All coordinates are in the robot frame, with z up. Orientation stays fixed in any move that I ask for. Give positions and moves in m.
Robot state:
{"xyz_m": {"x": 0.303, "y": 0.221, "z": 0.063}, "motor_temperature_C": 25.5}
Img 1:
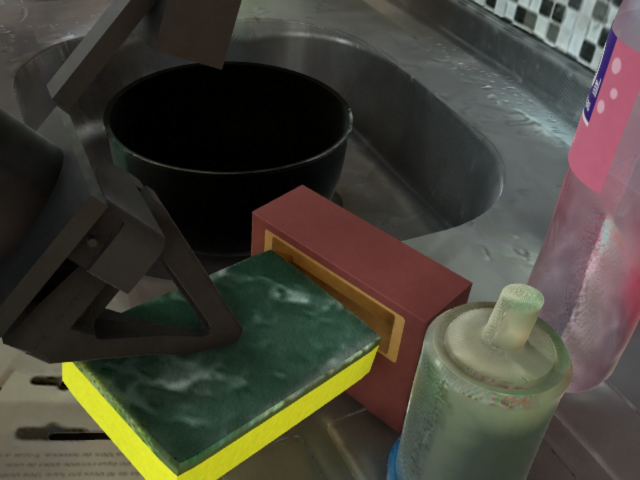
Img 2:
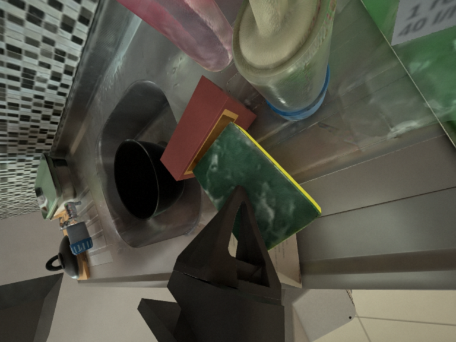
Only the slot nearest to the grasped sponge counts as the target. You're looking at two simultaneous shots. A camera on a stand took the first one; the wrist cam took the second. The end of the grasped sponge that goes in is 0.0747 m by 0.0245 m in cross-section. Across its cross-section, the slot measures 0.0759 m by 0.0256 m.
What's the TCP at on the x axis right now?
0.303 m
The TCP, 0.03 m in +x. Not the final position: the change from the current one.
{"x": 0.030, "y": 0.000, "z": 0.000}
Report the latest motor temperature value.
25.5 C
